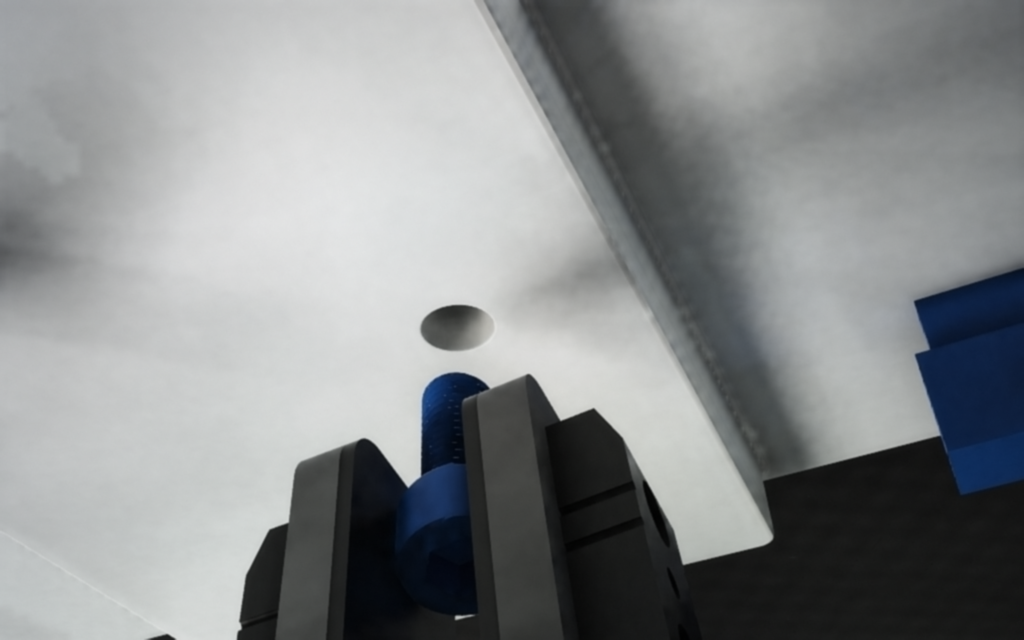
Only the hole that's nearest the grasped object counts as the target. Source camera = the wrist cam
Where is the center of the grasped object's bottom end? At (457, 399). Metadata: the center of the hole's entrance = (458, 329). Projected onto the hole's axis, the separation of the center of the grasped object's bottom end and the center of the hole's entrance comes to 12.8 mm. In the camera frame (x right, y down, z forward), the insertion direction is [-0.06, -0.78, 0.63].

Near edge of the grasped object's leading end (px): (456, 369)
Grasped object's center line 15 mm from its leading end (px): (460, 480)
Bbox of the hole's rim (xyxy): [421, 305, 494, 351]
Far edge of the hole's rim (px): (458, 351)
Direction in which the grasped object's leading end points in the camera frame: [-0.06, -0.51, 0.86]
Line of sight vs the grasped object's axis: 34°
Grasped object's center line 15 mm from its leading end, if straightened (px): (461, 514)
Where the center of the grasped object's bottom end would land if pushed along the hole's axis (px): (454, 313)
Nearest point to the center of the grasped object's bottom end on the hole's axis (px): (460, 414)
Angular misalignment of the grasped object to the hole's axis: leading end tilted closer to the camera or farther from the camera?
Farther
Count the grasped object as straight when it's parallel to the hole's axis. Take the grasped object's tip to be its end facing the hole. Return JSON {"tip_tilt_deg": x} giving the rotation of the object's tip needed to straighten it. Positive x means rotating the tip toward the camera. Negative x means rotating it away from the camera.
{"tip_tilt_deg": 20}
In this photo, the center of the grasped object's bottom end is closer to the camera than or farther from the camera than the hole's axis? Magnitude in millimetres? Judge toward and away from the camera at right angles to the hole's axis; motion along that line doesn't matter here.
3 mm closer
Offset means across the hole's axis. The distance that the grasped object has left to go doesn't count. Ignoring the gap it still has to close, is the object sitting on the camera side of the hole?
Yes
